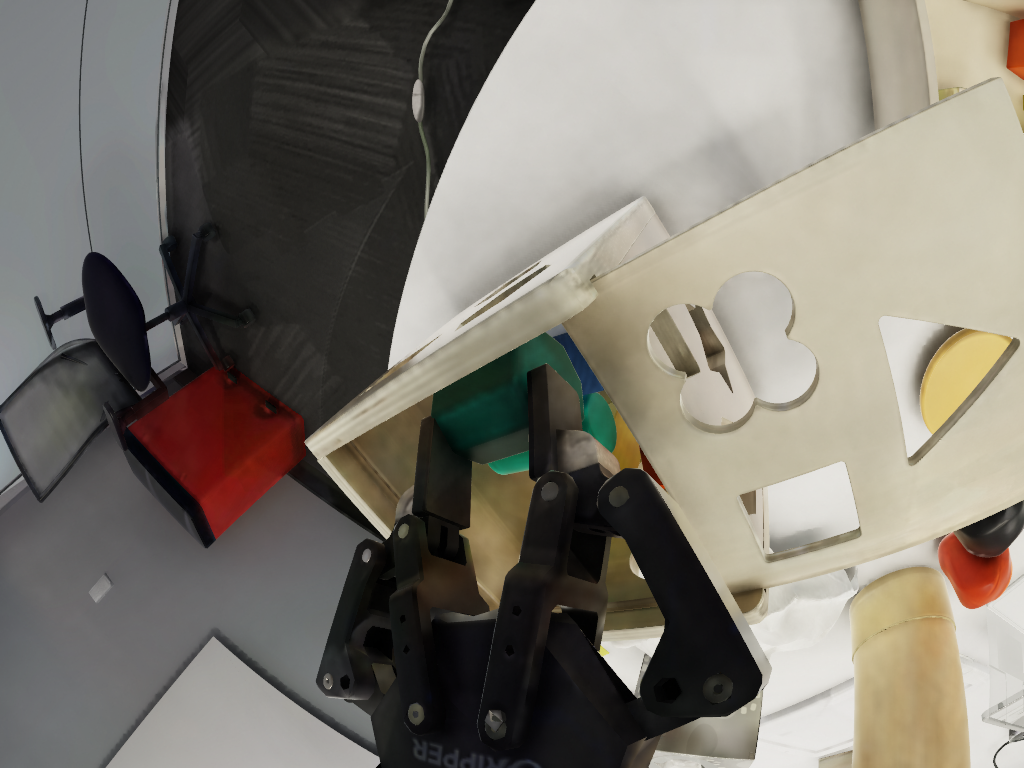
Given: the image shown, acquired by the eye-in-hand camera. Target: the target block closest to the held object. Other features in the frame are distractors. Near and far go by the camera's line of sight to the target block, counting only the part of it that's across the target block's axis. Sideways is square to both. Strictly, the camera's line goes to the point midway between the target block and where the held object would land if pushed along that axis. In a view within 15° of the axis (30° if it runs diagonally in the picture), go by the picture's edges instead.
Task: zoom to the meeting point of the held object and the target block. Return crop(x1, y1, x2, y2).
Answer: crop(450, 270, 650, 470)
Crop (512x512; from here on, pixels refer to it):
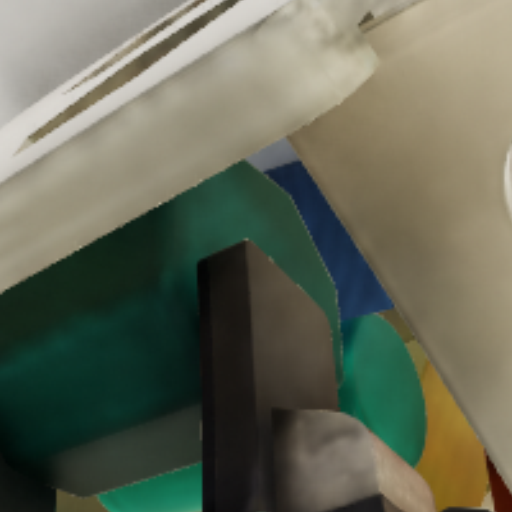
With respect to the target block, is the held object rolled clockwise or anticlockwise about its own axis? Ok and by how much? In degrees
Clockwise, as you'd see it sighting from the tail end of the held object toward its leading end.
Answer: anticlockwise, 8°
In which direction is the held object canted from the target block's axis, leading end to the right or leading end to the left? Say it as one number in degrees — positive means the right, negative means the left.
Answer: 10
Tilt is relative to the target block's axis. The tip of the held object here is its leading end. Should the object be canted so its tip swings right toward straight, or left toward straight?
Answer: Left
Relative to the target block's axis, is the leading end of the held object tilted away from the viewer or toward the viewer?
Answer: away
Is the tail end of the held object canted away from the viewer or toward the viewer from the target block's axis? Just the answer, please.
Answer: toward
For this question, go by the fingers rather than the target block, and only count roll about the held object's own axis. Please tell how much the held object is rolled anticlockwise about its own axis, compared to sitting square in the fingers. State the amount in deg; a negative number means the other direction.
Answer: 1
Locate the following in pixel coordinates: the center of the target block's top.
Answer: (285, 254)
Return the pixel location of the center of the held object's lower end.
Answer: (208, 286)
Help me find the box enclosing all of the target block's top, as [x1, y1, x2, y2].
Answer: [173, 151, 398, 345]
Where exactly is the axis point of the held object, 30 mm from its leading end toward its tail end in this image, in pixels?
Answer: (108, 359)
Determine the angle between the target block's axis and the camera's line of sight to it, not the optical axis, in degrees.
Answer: 34°
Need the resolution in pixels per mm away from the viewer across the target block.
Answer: 5.0
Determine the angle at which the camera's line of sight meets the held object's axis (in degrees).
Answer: 33°
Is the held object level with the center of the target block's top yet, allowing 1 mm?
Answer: no
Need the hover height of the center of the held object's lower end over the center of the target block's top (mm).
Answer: 17.5 mm
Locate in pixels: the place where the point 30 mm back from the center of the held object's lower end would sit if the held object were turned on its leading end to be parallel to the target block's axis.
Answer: (128, 396)
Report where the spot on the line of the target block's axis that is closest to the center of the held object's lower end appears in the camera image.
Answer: (251, 307)
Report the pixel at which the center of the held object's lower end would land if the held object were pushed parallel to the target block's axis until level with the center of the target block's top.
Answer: (245, 235)
